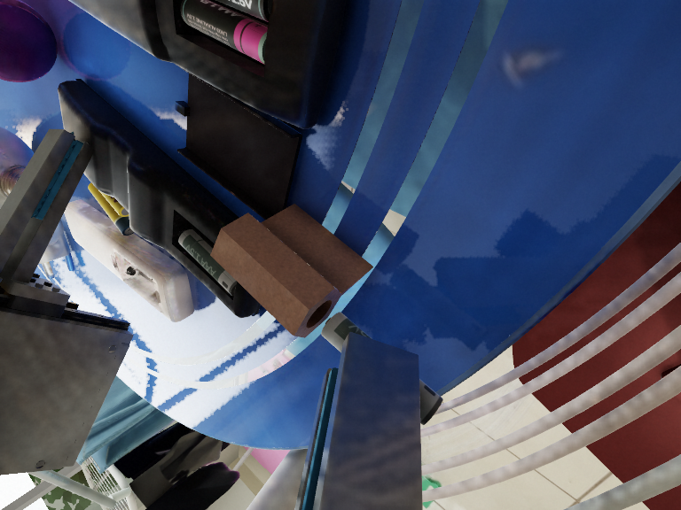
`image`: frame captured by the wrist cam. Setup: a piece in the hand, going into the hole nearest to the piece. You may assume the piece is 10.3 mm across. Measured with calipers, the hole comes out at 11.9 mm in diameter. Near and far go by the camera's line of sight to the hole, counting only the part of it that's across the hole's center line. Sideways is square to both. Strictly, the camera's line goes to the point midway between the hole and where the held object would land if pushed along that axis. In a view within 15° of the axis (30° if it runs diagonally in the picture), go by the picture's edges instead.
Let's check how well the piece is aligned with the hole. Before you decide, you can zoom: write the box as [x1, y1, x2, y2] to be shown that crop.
[270, 270, 370, 370]
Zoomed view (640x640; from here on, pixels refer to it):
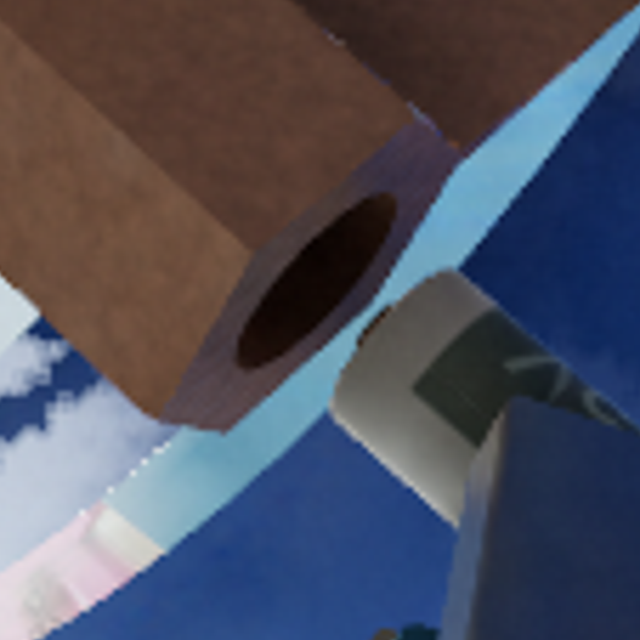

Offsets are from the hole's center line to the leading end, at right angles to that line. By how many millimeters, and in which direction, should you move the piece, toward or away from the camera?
7 mm toward the camera

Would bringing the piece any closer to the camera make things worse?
No

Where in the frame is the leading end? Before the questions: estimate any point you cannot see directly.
(374, 325)

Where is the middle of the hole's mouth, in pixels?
(317, 282)

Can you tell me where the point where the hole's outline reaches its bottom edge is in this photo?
(239, 369)

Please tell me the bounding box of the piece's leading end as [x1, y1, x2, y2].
[310, 251, 436, 398]

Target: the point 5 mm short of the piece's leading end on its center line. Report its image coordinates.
(443, 385)

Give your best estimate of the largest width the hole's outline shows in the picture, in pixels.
232

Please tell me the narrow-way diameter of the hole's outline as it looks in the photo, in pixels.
64

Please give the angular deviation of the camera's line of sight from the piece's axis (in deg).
76.5

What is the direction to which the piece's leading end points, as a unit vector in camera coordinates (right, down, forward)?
[-0.75, -0.59, 0.31]

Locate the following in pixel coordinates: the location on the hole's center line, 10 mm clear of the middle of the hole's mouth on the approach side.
(459, 411)

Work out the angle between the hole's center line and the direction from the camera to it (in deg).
74.0

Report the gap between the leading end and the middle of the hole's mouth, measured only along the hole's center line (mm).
2

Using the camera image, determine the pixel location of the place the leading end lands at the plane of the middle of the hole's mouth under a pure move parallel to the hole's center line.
(349, 302)
